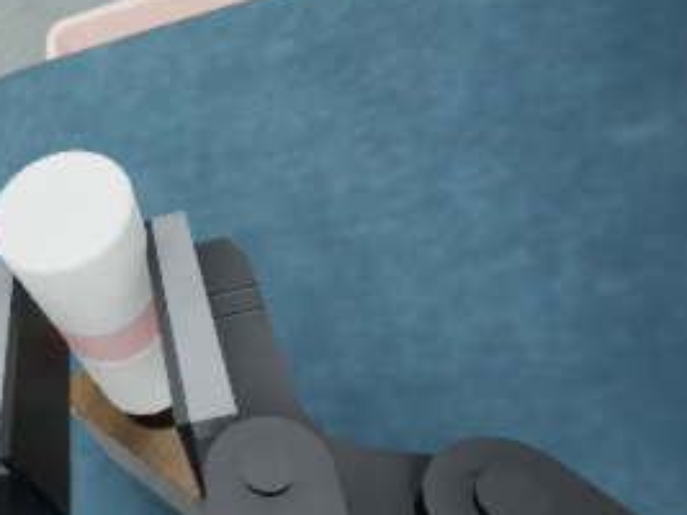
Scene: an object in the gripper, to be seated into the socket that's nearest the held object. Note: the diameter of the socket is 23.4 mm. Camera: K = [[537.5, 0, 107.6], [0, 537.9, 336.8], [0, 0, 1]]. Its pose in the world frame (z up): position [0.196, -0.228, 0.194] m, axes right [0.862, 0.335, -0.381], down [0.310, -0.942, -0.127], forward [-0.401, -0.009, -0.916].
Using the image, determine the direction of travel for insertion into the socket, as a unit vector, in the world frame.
[0.05, -0.38, -0.92]
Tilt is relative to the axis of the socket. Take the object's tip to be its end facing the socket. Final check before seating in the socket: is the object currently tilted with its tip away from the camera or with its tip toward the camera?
It is tilted with its tip 4.6° away from the camera.
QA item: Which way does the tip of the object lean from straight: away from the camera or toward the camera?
The tip leans 4.6° away from the camera.
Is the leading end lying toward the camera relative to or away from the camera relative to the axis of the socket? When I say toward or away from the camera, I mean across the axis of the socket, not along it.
toward
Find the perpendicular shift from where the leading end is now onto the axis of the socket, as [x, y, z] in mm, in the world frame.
[-0.6, 3.2, -1.3]
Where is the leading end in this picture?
(145, 373)
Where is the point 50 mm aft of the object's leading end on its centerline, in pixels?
(80, 249)
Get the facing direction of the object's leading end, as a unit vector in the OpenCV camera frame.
[0.25, 0.42, 0.87]
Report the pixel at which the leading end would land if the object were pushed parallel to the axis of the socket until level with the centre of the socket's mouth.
(156, 397)
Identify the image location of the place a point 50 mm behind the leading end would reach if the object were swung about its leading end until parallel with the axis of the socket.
(76, 228)
